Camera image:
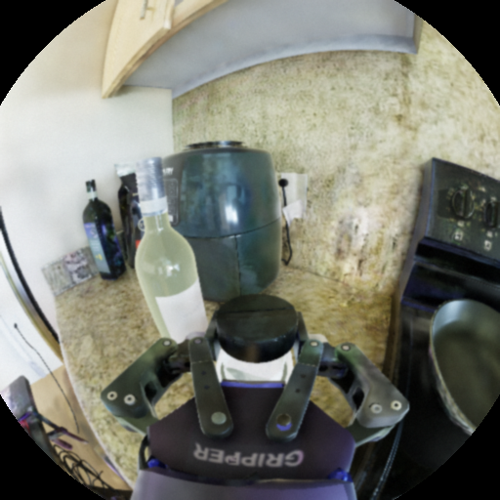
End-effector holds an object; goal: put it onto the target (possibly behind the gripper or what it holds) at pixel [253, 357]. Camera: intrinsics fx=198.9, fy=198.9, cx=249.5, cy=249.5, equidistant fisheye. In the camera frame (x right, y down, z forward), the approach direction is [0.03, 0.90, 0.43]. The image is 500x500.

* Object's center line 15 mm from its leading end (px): (256,318)
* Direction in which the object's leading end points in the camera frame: [0.02, 0.96, 0.30]
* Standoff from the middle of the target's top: 20.1 mm
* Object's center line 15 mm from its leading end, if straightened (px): (256,320)
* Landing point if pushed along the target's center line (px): (257,350)
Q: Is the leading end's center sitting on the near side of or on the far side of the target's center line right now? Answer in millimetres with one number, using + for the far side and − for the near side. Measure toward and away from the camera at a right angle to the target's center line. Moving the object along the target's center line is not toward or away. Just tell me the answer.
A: +6.6
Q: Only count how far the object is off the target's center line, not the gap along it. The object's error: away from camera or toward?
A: Away from the camera.
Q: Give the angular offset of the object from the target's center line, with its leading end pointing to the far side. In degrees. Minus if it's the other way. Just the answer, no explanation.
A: -9
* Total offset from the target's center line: 7.1 mm
